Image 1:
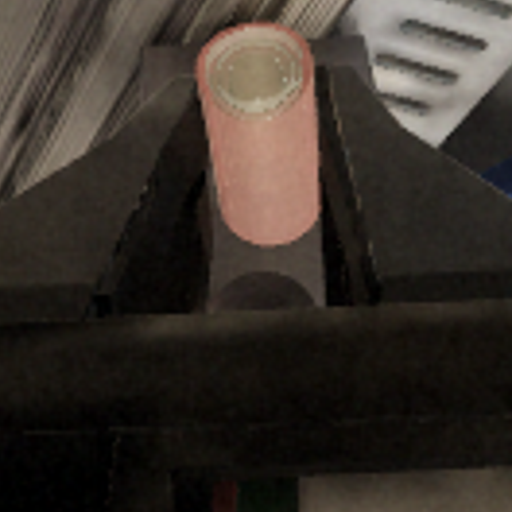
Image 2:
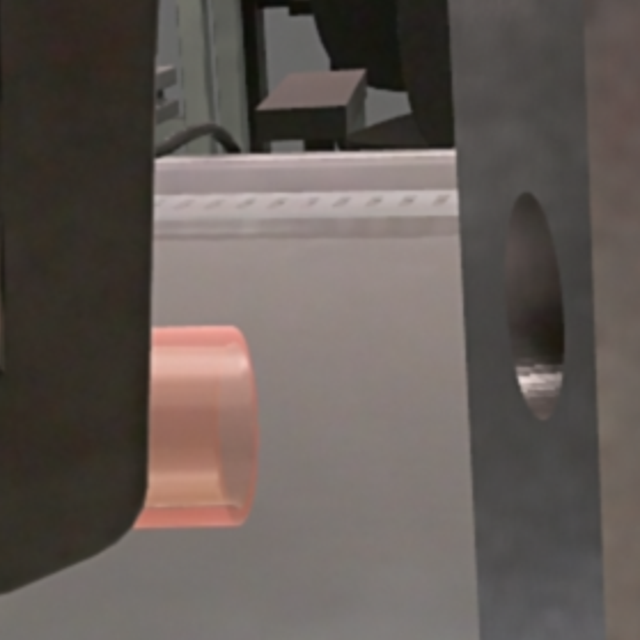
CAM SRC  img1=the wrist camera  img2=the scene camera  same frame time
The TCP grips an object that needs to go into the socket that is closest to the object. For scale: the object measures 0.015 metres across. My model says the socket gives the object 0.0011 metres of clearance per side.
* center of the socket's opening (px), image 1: (265, 320)
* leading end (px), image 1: (270, 198)
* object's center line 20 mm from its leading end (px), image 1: (262, 129)
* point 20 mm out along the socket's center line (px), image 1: (274, 252)
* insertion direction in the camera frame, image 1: [-0.09, 0.71, 0.70]
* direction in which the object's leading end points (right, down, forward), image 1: [0.04, 0.63, 0.78]
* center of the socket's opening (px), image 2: (532, 306)
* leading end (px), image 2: (235, 426)
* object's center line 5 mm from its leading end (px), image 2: (170, 427)
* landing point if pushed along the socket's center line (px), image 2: (536, 399)
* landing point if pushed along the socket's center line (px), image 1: (260, 279)
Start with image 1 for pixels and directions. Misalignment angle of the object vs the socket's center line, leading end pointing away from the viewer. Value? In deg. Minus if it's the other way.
7
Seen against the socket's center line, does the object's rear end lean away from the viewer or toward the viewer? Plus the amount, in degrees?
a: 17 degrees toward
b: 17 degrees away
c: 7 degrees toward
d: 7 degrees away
c
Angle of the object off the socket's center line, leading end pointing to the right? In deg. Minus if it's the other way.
7
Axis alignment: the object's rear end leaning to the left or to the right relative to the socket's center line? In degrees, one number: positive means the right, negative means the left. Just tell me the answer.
-7
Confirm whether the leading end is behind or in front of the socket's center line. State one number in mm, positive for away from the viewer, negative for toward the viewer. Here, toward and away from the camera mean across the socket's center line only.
7
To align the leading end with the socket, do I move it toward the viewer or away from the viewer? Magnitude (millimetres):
7 mm toward
